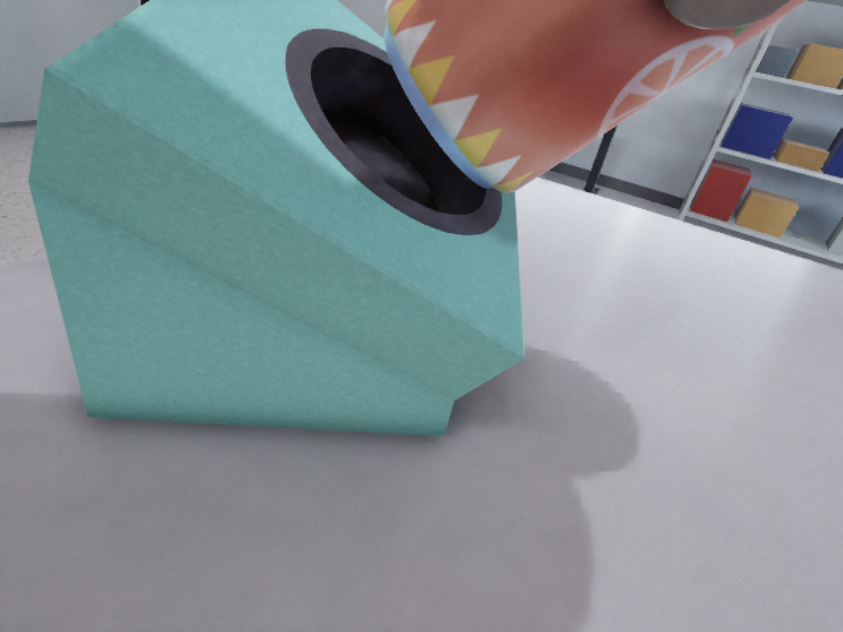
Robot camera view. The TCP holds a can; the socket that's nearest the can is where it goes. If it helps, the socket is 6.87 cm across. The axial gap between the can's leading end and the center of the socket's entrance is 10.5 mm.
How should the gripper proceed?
Tilt the can's rear end 12.2° left and 9.9° to the near side, pivoting on its leading end. Shift the can 4.7 mm left and 2.1 mm to the near side. Then guide it straight in.
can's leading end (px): (440, 112)
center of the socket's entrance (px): (407, 129)
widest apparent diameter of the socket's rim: 222 px
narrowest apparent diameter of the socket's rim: 96 px
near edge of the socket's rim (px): (371, 171)
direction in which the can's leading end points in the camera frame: [-0.78, 0.45, 0.43]
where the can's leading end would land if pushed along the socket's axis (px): (420, 136)
